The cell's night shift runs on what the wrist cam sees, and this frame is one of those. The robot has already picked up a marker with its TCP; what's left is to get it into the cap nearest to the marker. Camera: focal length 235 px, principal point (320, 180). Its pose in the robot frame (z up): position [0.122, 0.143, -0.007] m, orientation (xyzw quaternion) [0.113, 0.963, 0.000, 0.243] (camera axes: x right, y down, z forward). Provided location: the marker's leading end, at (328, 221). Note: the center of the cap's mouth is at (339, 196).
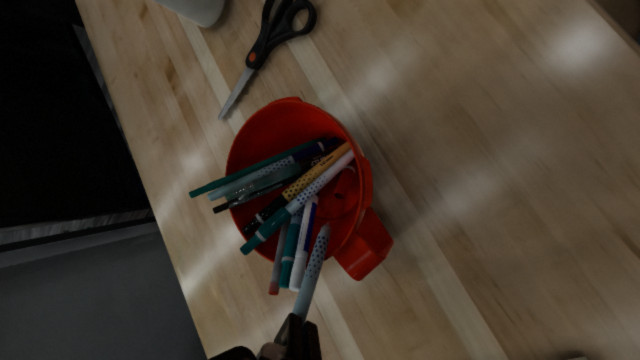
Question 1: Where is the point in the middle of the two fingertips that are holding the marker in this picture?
(295, 331)

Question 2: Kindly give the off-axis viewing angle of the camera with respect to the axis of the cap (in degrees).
58°

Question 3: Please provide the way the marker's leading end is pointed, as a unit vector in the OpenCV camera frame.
[0.27, -0.64, 0.72]

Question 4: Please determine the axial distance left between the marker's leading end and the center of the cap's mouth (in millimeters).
26.1 mm

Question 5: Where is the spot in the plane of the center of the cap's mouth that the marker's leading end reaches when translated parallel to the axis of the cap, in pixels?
(338, 197)

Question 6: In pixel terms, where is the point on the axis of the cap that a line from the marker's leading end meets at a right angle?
(329, 220)

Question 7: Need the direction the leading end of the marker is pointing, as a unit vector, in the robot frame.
[-0.03, -0.60, -0.80]

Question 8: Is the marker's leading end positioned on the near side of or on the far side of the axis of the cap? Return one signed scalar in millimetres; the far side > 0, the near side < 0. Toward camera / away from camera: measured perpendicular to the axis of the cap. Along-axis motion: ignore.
2.5

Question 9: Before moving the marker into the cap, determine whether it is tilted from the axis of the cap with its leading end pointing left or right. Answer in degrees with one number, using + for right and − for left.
-4

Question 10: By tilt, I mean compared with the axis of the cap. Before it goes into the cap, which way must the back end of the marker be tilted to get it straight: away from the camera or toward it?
The back end must be tilted 12° away from the camera.

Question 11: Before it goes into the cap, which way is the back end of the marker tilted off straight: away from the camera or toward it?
The back end is tilted 12° toward the camera.

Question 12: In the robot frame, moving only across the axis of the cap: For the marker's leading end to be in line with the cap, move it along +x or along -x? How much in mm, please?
-x, 1.6 mm

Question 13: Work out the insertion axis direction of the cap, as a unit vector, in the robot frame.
[-0.21, -0.68, -0.71]
